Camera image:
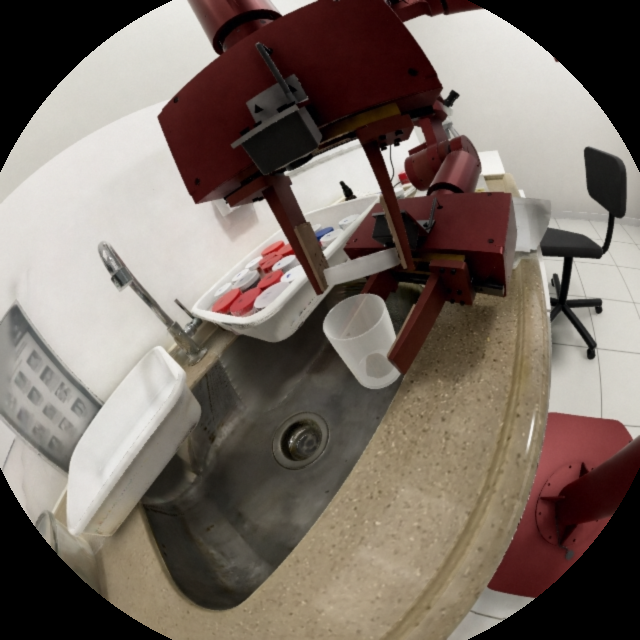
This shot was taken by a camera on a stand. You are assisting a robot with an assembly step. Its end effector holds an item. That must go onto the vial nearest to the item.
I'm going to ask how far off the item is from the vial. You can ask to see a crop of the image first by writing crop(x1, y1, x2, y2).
crop(300, 240, 470, 410)
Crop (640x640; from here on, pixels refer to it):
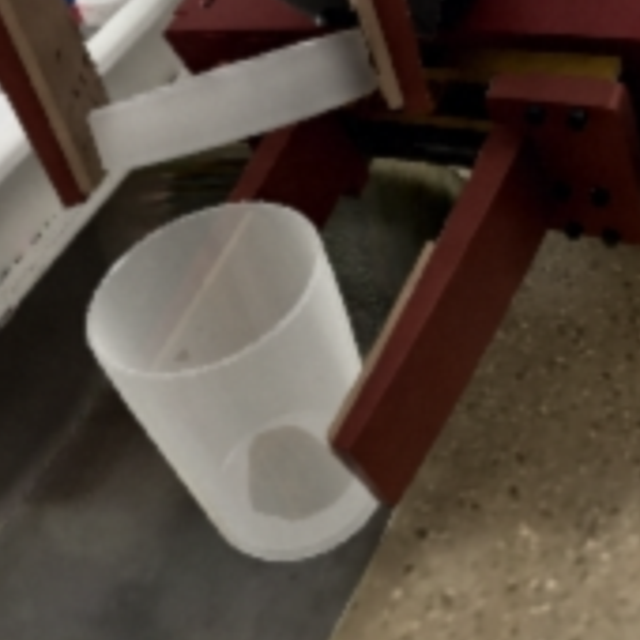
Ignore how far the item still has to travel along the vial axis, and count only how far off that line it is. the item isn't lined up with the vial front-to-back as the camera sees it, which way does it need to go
forward, toward the camera
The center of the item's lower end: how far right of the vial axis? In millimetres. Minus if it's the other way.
15.8
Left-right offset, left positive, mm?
-15.8 mm
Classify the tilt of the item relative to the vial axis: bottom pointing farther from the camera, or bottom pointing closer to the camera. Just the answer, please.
closer
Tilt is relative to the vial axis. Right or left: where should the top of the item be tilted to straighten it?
left
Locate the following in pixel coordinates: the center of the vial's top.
(199, 281)
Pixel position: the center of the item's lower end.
(241, 125)
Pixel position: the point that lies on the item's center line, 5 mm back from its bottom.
(231, 93)
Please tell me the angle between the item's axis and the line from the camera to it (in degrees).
85.6 deg
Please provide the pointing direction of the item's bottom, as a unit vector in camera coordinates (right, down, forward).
[0.33, 0.92, 0.20]
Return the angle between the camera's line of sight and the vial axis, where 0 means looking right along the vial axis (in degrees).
54.8 deg
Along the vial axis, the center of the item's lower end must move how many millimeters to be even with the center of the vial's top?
18.2 mm
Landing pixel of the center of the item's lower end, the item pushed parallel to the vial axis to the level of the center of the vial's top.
(280, 218)
